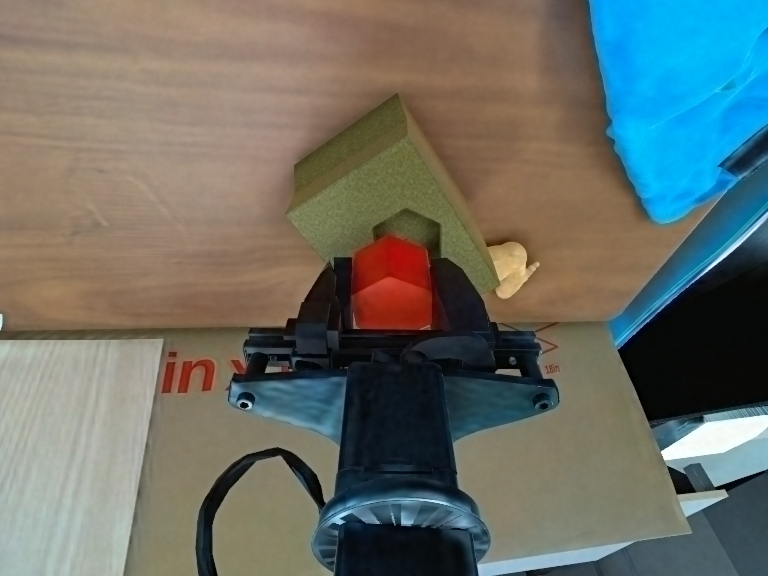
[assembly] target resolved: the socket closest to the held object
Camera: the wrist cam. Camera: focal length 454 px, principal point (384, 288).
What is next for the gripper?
Tilt the held object's back end 8° toward the camera, pivoting on its leading end. Shift the held object 7.2 mm right. Then slide it straight in.
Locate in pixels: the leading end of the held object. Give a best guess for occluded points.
(391, 266)
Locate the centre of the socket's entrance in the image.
(407, 243)
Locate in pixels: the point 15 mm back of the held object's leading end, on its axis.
(391, 290)
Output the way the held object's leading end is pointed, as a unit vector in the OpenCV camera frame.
[0.00, -0.68, 0.74]
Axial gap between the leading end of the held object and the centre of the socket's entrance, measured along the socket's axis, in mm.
20.6 mm
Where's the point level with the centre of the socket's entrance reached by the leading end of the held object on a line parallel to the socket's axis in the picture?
(392, 243)
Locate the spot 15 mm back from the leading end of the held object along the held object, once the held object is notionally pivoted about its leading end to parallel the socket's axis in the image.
(390, 286)
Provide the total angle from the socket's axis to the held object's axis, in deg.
8°
